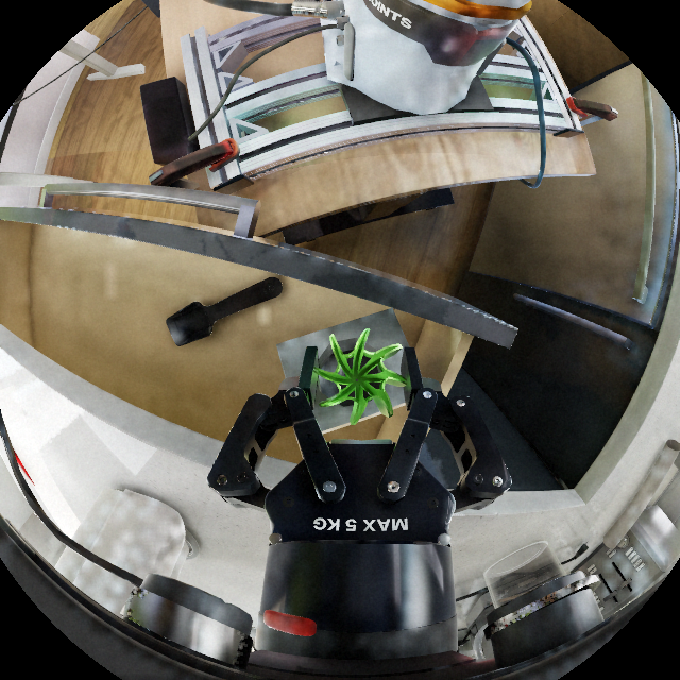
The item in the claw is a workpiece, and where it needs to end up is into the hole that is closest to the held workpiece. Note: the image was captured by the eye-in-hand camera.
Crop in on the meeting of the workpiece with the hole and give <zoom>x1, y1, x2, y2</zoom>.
<zoom>290, 290, 450, 450</zoom>
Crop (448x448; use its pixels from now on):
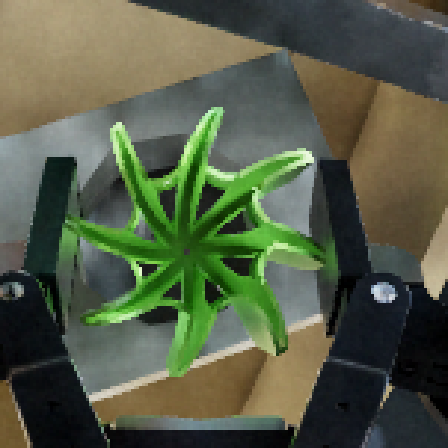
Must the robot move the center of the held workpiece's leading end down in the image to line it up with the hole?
No
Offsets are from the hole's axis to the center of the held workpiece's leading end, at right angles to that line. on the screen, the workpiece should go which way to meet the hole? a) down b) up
b
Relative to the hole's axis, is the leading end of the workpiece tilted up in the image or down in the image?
Up
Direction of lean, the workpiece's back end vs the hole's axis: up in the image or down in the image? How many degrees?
Down, 8.9°
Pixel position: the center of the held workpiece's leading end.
[186, 252]
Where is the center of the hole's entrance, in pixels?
[168, 226]
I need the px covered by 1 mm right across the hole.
3.4
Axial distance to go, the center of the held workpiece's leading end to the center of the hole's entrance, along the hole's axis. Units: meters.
Hard to tell when looking along the axis: about 0.0000 to 0.0220 m. A side view would help.
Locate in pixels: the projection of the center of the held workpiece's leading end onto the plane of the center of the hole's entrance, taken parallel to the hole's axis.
[184, 263]
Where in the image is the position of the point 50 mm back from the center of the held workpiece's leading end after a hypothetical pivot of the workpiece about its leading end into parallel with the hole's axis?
[195, 202]
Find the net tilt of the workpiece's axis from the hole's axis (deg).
8.9°
